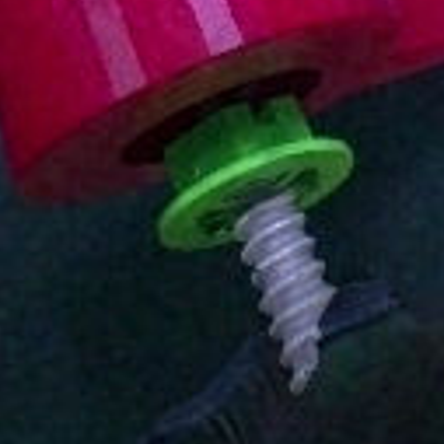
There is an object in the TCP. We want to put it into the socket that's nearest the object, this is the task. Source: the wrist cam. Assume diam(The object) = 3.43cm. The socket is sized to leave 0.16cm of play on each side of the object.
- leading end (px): (234,134)
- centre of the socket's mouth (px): (224,119)
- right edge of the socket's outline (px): (323,77)
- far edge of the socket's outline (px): (232,138)
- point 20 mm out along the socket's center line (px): (269,229)
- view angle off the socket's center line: 77°
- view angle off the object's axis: 68°
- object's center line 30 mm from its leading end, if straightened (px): (303,305)
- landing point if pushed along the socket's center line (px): (228,119)

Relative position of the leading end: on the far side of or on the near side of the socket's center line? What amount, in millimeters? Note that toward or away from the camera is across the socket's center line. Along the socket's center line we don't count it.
Hard to tell from this view: probably between 7.0 mm to the near side and 5.0 mm to the far side. A closer look or another angle would help.

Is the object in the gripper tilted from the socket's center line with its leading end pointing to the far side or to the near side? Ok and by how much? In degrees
far side, 10°
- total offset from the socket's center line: 1.7 mm
